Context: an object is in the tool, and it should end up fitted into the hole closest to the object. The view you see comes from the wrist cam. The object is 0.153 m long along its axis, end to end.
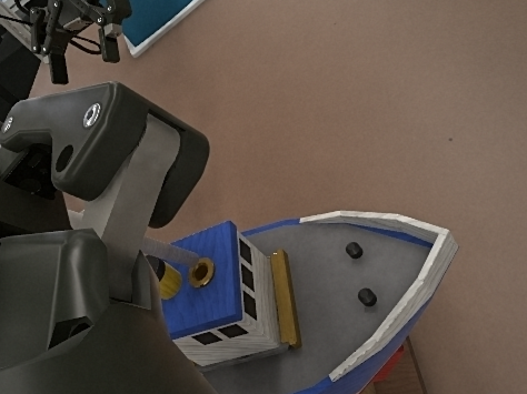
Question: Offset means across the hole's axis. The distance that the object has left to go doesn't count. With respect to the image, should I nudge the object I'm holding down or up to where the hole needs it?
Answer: down
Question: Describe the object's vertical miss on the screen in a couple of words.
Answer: Too far up
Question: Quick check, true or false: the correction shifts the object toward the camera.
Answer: True
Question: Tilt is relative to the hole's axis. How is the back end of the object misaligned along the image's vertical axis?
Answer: Tilted down
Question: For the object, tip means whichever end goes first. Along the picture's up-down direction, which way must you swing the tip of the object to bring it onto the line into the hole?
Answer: Downward
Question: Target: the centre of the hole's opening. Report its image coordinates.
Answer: [200, 271]
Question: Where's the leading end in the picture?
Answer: [195, 260]
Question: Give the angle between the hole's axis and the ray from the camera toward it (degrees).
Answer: 44°
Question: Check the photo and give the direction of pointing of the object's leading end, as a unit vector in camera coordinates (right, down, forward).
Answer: [0.67, 0.38, 0.64]
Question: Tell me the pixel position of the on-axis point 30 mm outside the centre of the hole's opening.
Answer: [166, 245]
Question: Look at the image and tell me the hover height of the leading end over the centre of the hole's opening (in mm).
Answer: 3.2 mm
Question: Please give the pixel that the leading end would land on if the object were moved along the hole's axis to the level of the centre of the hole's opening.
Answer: [198, 263]
